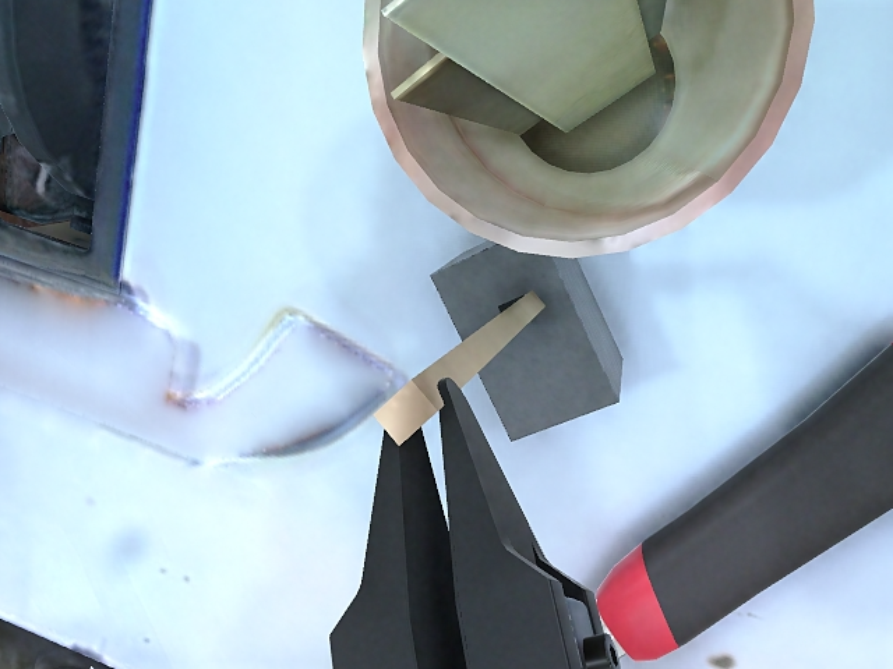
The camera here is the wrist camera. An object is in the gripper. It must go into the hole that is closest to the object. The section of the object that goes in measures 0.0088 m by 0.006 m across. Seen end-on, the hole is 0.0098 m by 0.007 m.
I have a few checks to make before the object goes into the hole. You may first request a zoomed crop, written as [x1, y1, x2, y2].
[470, 230, 610, 370]
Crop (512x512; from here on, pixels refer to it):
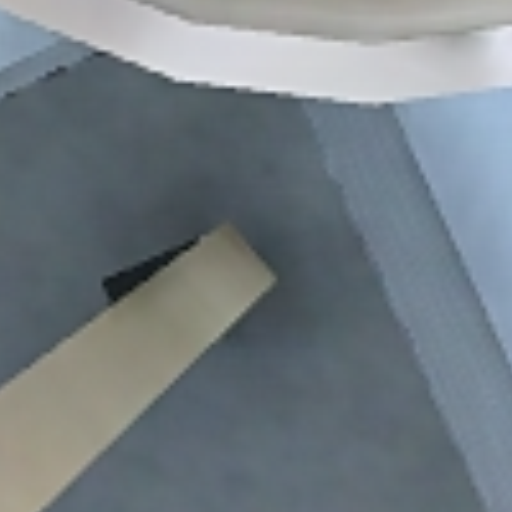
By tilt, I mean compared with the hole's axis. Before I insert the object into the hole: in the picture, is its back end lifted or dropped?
Lifted
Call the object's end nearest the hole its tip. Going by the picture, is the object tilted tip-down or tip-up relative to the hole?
tip-down
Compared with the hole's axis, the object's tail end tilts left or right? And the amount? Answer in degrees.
left, 1.4°
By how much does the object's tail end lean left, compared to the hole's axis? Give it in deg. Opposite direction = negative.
1.4
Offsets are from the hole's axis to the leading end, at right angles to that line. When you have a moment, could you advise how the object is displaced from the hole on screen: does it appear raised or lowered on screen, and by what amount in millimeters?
Raised, 1.6 mm
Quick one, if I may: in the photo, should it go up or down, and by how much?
Down, 1.6 mm
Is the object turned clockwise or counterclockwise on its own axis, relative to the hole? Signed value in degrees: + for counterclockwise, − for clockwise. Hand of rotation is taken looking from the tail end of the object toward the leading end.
18.5
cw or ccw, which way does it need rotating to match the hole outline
cw
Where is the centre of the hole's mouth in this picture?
[171, 297]
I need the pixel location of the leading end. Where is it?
[213, 285]
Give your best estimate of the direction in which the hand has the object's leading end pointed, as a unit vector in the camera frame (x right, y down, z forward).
[0.27, -0.17, 0.95]
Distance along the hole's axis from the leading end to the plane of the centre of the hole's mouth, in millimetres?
2.1 mm
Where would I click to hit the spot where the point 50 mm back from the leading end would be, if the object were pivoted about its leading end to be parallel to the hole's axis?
[98, 467]
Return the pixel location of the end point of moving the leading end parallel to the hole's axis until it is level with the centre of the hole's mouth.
[217, 279]
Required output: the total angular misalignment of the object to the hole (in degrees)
5.0°
